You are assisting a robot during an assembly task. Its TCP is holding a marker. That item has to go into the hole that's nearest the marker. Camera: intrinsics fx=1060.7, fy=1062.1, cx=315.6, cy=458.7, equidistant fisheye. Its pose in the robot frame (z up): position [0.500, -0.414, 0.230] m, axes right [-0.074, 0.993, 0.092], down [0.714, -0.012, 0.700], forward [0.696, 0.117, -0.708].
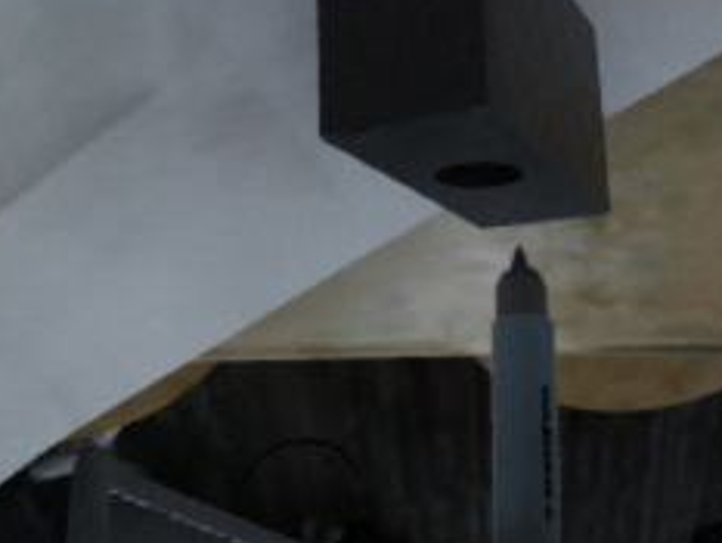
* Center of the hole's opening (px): x=478, y=175
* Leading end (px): x=519, y=246
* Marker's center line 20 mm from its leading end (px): x=523, y=355
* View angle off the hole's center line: 73 degrees
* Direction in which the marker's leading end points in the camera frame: [0.04, -0.96, 0.29]
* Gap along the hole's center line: 13.6 mm
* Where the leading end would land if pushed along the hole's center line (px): x=515, y=170
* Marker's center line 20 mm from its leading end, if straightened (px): x=524, y=363
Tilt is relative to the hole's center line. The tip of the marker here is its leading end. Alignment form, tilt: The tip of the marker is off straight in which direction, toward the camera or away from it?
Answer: The tip is off straight by 15° away from the camera.
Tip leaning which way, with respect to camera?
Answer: Away from the camera.
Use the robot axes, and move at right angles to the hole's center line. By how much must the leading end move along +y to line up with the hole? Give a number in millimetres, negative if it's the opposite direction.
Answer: -5.4
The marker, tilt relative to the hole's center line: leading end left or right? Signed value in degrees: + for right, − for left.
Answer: 0
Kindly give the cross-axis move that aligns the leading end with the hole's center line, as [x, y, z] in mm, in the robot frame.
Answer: [3.0, -5.4, -2.9]
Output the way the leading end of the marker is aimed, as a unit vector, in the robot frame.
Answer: [-0.48, 0.09, -0.87]
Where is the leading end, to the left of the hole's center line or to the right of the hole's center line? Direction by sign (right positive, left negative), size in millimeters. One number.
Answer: +6.4
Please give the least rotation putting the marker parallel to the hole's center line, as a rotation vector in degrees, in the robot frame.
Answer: [-4, 15, 3]
